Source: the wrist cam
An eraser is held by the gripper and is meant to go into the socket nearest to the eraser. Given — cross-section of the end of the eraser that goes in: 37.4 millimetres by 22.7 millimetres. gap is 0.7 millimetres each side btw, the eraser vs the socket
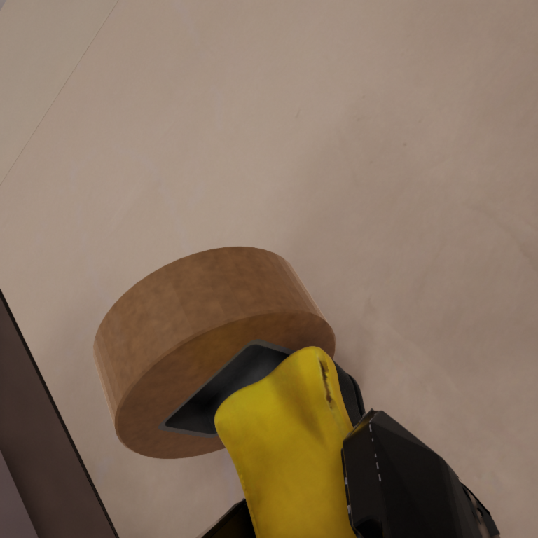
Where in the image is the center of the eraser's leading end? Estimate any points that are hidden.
x=280, y=387
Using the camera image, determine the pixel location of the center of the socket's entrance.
x=232, y=392
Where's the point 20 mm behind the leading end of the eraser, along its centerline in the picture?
x=303, y=445
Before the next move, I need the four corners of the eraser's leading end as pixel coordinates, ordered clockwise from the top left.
x=213, y=401, x=306, y=338, x=343, y=374, x=256, y=430
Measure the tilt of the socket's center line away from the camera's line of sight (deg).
61
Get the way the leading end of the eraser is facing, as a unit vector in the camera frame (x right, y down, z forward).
[-0.29, -0.62, 0.73]
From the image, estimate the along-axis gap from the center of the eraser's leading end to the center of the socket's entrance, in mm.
7.2
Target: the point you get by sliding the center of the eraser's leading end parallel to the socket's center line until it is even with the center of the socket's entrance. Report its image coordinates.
x=269, y=367
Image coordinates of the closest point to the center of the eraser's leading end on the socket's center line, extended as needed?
x=242, y=412
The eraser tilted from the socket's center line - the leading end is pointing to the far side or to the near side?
Far side
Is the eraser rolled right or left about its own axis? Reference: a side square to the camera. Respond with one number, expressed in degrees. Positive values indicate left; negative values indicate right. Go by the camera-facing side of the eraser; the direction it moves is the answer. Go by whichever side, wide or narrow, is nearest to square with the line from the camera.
19
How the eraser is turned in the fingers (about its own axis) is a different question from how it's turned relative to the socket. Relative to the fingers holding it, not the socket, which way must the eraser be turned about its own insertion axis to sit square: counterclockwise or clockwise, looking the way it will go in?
Counterclockwise
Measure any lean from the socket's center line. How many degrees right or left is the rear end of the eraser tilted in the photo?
5° left.
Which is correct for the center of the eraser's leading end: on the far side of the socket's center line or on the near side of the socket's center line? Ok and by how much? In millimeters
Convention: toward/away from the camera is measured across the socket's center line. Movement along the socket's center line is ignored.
2.8 mm to the near side
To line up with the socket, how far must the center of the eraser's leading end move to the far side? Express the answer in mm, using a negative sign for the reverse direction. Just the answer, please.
2.8
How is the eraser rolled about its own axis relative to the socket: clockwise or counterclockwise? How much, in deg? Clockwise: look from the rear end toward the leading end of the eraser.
11° clockwise
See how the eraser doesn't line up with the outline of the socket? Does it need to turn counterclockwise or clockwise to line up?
counterclockwise
